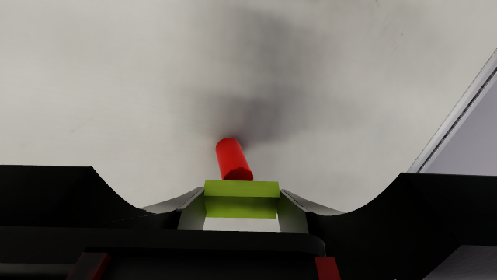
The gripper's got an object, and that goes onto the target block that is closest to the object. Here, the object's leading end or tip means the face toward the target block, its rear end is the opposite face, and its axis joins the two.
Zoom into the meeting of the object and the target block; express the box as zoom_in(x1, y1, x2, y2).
zoom_in(160, 120, 280, 240)
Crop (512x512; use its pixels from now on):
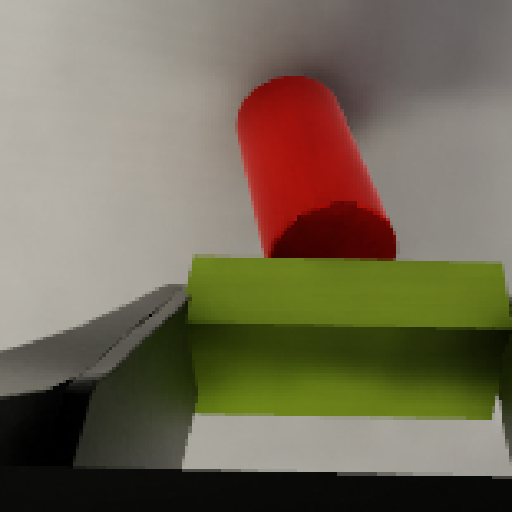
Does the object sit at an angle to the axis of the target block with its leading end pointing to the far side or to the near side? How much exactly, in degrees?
8 degrees to the near side
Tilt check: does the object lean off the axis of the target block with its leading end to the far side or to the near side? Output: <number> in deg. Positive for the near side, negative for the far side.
8
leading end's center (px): (347, 306)
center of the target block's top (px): (333, 258)
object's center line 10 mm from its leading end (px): (345, 357)
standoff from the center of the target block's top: 13.1 mm
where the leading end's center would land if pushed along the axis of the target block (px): (331, 258)
